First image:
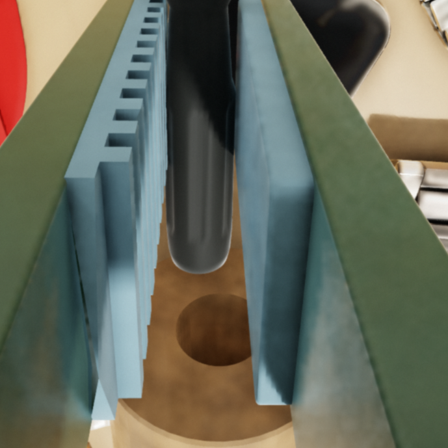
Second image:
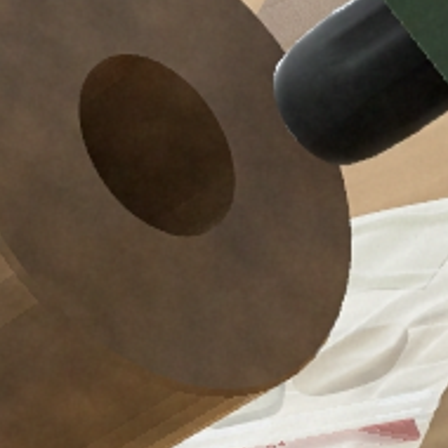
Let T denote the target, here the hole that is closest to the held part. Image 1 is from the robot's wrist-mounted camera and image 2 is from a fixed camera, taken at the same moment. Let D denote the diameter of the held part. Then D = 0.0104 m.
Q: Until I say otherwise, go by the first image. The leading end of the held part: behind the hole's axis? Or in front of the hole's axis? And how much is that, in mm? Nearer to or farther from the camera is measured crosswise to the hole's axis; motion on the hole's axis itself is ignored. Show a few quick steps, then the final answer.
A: The first image: leading end at (199, 257), hole at (220, 327)
The second image: leading end at (313, 114), hole at (158, 144)
Let g be the gap along the axis, d the offset away from the first image's camera, and s the offset to the right in the first image
s ≈ -3.2 mm
In the first image it looks 10.6 mm out along the axis: 0.66 g + 0.75 d + 0.02 s = 10.6
In the second image it looks 4.5 mm across the axis (down is positive): 1.0 d + 0.09 s = 4.5
Solving: g = 10.7 mm, d = 4.8 mm
Final answer: Behind, 4.8 mm
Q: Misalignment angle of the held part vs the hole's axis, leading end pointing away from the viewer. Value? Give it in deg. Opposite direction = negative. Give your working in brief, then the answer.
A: If it were straight, the held part would be seen about 48° from end-on
It's seen about 46° from end-on
Its back end leans 48 - 46 = 2° toward the viewer, so its leading end points away from the viewer
Final answer: 2
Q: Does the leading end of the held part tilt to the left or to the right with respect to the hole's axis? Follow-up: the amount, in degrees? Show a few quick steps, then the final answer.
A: Leading end at (199, 257)
30 mm back along its center line: (198, 96)
If it were straight, that would be at (194, 94)
The difference has a component of 4.1 px to the right
At about 7.1 px/mm, that's 4.1 / 7.1 = 0.6 mm
Its back end leans asin(0.6 / 30) = 1° that way, so its leading end points to the left
Final answer: Left, 1 degree
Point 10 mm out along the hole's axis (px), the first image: (219, 281)
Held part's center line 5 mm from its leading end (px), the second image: (359, 82)
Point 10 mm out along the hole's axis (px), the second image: (247, 83)
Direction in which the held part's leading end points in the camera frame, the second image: [-0.63, 0.49, 0.60]
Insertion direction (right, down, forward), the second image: [-0.66, 0.48, 0.58]
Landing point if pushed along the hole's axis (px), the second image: (218, 177)
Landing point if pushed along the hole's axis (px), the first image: (200, 305)
